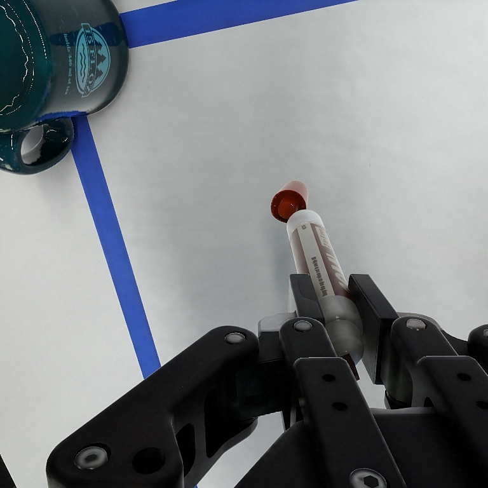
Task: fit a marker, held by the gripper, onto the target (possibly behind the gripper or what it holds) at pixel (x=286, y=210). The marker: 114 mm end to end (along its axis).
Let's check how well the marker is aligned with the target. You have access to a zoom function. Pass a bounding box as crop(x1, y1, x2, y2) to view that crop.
crop(250, 190, 350, 290)
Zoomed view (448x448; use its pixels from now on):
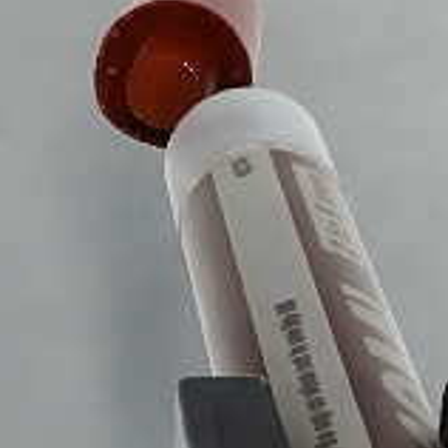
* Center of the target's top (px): [165, 92]
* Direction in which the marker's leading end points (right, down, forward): [-0.01, -0.42, 0.91]
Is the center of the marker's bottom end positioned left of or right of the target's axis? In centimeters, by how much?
Right, 1.11 cm
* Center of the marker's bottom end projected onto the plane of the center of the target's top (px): [248, 150]
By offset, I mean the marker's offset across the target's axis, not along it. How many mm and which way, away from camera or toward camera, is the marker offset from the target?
2.6 mm away from the camera.
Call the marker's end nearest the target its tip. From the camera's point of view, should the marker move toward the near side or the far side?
Toward the near side.
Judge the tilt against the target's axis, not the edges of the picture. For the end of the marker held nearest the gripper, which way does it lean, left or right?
right
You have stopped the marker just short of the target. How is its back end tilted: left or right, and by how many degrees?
Right, 14°
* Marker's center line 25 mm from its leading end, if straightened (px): [210, 253]
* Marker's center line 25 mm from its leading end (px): [274, 257]
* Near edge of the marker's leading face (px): [273, 89]
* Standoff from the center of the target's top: 0.34 cm
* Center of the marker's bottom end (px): [243, 161]
